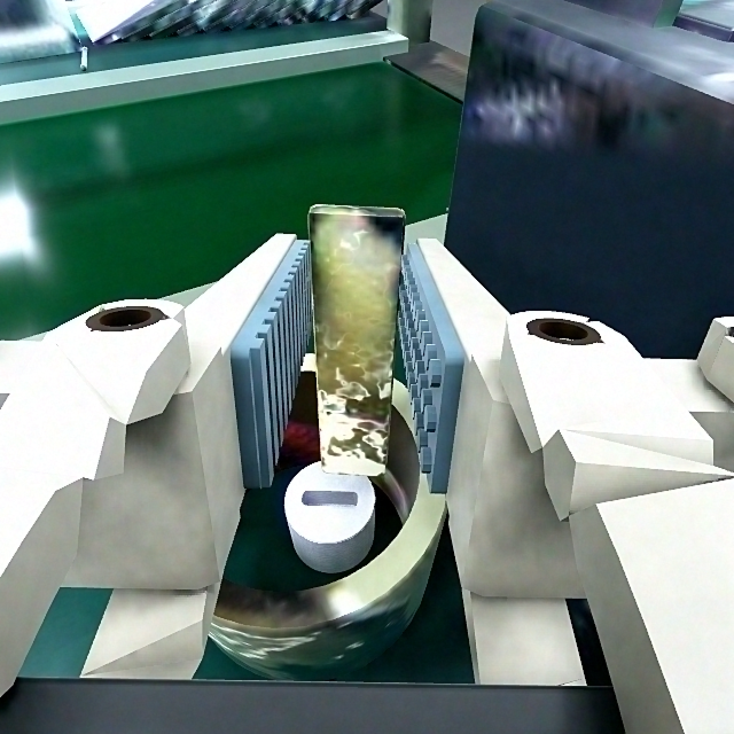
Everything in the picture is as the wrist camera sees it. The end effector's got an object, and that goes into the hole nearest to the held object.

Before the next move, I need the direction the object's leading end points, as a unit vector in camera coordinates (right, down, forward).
[-0.02, 0.77, 0.64]
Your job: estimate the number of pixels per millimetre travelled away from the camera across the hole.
2.6
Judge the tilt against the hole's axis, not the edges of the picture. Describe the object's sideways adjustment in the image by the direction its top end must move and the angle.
Left, 1.8°
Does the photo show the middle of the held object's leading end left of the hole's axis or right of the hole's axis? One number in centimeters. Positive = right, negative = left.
0.8
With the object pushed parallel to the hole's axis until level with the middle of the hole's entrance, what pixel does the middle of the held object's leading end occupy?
(355, 517)
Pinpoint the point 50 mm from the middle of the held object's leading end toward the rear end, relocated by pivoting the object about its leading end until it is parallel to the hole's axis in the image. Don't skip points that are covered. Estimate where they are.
(350, 356)
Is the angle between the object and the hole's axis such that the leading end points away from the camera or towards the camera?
Towards
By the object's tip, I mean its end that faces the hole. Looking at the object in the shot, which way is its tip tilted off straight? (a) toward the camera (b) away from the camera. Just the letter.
a
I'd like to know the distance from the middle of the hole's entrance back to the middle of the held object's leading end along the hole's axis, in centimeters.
3.1 cm
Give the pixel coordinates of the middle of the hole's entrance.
(329, 498)
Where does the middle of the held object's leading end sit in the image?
(354, 470)
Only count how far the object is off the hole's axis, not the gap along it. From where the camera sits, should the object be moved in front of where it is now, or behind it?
behind
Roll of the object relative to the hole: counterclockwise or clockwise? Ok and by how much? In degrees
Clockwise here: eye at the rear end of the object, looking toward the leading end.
Clockwise, 1.9 degrees
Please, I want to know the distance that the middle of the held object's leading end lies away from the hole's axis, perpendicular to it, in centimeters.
1.2 cm
